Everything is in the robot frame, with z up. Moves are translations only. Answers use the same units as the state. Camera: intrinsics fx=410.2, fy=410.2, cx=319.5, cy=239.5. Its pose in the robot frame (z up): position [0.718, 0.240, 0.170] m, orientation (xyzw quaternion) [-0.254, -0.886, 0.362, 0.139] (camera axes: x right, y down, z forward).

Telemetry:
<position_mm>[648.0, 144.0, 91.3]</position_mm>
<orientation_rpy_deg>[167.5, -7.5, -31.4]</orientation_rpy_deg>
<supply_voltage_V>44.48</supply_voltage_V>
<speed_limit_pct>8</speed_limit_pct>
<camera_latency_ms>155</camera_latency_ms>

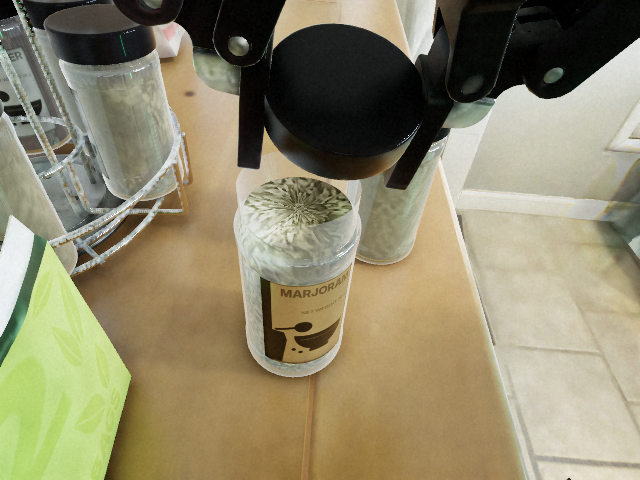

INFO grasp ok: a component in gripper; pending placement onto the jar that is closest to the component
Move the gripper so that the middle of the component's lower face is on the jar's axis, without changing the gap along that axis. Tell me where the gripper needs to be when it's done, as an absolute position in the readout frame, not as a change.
[660.1, 143.1, 91.3]
